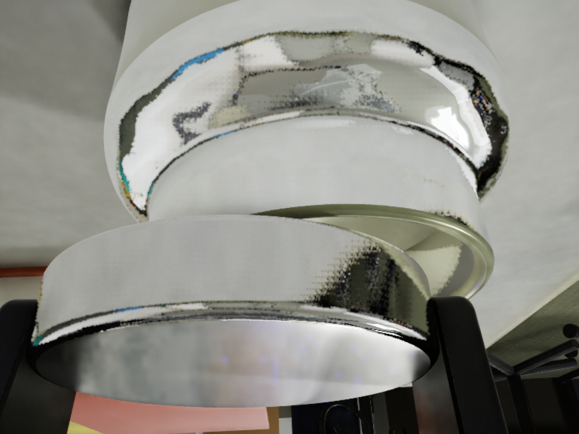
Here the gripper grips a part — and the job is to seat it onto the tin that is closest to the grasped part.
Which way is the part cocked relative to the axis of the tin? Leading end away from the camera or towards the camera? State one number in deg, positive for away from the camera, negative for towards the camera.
0

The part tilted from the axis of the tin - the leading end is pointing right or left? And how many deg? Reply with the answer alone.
1 degree right

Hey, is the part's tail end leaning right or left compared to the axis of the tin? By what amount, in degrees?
1 degree left
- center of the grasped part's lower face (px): [241, 304]
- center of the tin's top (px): [317, 296]
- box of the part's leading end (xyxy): [42, 214, 427, 351]
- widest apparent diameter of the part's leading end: 385 px
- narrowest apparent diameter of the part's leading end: 137 px
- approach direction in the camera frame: [-0.05, -0.87, 0.50]
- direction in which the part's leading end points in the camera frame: [-0.02, -0.87, 0.49]
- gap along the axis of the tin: 1.3 mm
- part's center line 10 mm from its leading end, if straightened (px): [241, 362]
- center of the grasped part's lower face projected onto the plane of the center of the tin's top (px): [241, 297]
